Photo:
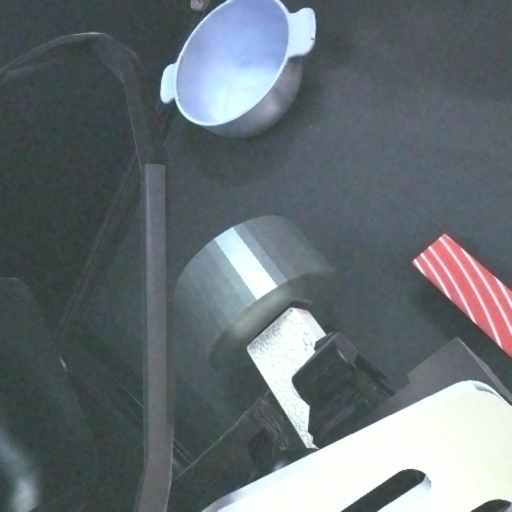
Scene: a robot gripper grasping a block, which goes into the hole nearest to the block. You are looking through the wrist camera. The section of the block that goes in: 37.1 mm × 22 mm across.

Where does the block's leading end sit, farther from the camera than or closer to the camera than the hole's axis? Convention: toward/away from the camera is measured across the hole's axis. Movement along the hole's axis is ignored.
closer
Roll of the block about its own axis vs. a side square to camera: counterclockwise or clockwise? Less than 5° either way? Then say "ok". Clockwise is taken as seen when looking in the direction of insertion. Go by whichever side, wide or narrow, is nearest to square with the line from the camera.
counterclockwise
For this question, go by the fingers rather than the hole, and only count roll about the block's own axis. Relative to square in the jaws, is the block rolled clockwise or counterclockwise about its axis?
clockwise
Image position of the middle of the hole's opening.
(278, 324)
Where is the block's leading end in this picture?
(276, 327)
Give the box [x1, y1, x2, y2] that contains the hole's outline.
[245, 300, 310, 345]
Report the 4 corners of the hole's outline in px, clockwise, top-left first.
(245, 345), (292, 300), (310, 303), (265, 344)
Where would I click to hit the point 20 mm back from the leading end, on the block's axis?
(296, 356)
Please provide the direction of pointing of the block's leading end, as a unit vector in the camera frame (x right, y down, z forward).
[-0.52, -0.70, 0.49]
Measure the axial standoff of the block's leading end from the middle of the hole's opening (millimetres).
3 mm
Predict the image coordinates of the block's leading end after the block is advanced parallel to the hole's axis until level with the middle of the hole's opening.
(273, 323)
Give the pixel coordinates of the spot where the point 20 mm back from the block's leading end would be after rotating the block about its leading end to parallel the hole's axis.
(296, 356)
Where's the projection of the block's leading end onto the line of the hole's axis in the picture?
(281, 328)
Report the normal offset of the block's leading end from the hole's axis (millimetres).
6 mm
